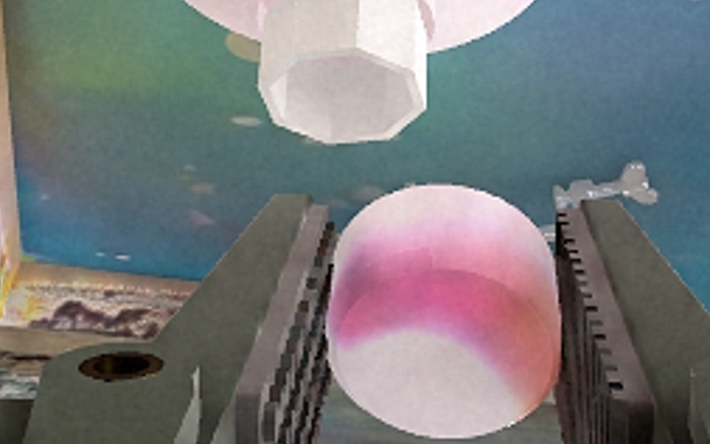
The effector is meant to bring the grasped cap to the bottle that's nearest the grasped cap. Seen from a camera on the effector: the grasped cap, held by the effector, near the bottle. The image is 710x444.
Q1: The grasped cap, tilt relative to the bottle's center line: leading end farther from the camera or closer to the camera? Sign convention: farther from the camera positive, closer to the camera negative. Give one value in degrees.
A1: 27.3
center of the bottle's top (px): (342, 98)
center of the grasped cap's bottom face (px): (444, 278)
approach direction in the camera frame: [0.02, -0.80, 0.59]
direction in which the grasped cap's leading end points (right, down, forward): [0.03, -0.44, 0.90]
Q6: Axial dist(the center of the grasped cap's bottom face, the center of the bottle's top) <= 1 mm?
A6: no
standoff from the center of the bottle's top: 26.7 mm
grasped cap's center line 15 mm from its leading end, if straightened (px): (443, 392)
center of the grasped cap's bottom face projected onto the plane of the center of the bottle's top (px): (445, 100)
